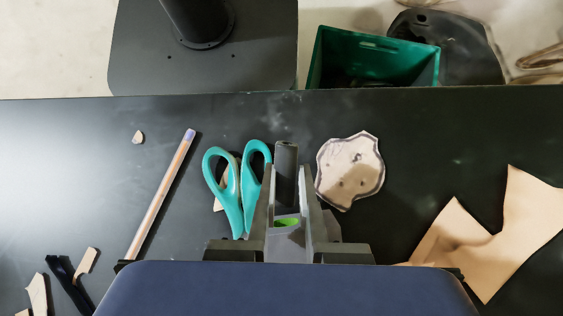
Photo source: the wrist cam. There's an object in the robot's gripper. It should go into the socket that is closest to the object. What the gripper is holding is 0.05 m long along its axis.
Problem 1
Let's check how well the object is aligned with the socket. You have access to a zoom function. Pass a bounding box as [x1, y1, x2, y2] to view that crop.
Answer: [210, 110, 350, 250]
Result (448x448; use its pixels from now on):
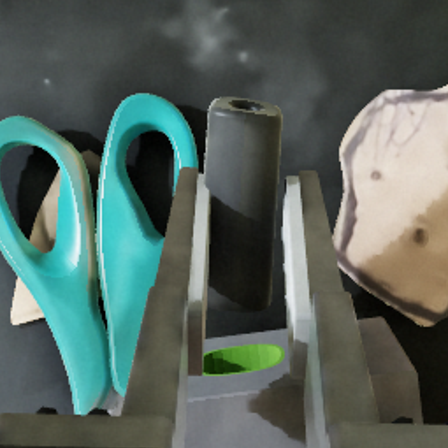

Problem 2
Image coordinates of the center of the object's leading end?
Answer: (233, 296)

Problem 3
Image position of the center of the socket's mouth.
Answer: (239, 359)

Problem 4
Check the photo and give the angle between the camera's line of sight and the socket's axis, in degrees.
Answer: 71

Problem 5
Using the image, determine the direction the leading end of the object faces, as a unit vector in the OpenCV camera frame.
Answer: [-0.07, 0.94, 0.33]

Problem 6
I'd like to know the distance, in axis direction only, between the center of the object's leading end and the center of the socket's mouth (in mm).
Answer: 14

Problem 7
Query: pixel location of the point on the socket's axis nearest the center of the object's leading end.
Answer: (231, 302)

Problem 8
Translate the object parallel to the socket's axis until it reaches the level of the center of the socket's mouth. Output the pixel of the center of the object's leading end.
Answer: (240, 351)

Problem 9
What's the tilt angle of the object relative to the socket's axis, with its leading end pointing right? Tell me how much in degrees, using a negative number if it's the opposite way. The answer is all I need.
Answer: -11

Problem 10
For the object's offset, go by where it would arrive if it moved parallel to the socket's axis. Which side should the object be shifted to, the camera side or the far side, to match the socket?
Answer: The camera side, 6 mm.

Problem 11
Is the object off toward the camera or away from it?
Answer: away

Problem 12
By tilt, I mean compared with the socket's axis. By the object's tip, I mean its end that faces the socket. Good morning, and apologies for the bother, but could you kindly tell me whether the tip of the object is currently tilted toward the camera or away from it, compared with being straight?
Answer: Away

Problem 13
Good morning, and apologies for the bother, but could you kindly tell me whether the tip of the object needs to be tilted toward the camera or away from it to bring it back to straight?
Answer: Toward
